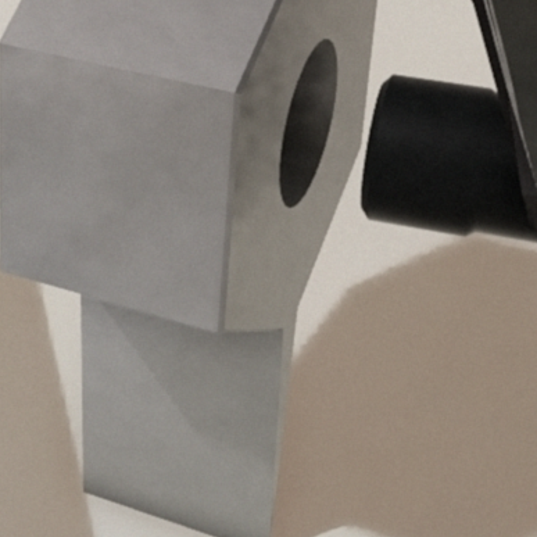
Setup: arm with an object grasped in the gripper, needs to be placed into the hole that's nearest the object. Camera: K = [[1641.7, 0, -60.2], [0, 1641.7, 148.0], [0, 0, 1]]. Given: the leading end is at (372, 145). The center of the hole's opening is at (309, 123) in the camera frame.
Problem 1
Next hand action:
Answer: Tilt the object's tail end 3.3° toward the bottom of the picture and 7.3° to the near side, pivoting on its leading end. Move the object 5.0 mm to the far side. Then slide it straight in.
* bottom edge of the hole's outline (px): (289, 208)
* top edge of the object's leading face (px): (385, 72)
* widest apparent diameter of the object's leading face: 148 px
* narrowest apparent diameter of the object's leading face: 14 px
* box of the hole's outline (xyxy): [279, 38, 337, 207]
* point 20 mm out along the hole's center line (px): (474, 159)
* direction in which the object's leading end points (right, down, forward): [-0.93, -0.16, 0.34]
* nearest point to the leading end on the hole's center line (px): (383, 139)
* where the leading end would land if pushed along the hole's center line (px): (297, 129)
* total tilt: 8.0°
